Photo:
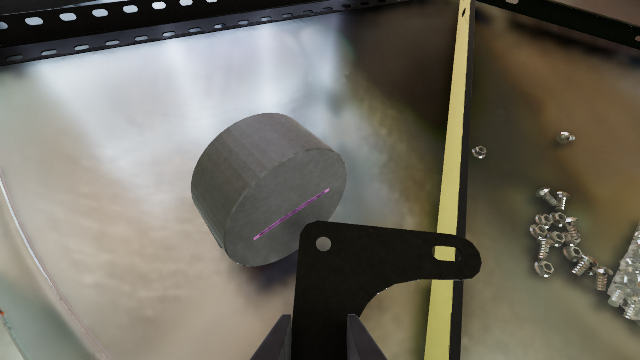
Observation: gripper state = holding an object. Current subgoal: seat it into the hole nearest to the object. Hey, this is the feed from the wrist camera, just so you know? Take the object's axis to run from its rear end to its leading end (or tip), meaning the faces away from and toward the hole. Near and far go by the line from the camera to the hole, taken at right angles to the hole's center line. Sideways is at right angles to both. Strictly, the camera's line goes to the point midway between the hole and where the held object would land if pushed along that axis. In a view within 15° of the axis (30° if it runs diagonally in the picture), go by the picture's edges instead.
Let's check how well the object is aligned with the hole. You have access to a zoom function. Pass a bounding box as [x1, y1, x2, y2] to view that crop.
[220, 130, 450, 360]
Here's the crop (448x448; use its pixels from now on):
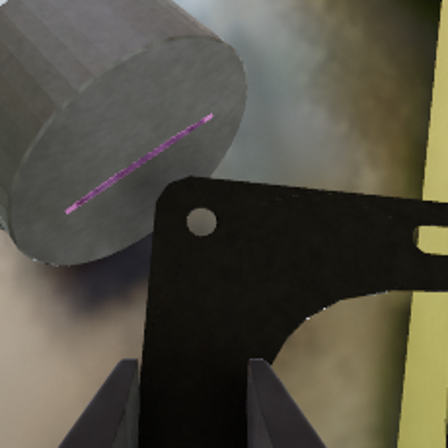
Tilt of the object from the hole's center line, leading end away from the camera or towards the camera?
Towards
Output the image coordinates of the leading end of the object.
(168, 183)
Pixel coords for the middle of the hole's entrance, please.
(143, 159)
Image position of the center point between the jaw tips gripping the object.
(193, 386)
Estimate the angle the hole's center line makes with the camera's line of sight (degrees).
58
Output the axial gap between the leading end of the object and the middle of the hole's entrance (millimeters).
9.3
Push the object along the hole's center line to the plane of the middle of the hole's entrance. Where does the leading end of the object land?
(144, 158)
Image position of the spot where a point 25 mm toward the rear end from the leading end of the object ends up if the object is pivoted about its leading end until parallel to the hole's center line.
(244, 265)
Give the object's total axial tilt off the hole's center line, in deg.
9
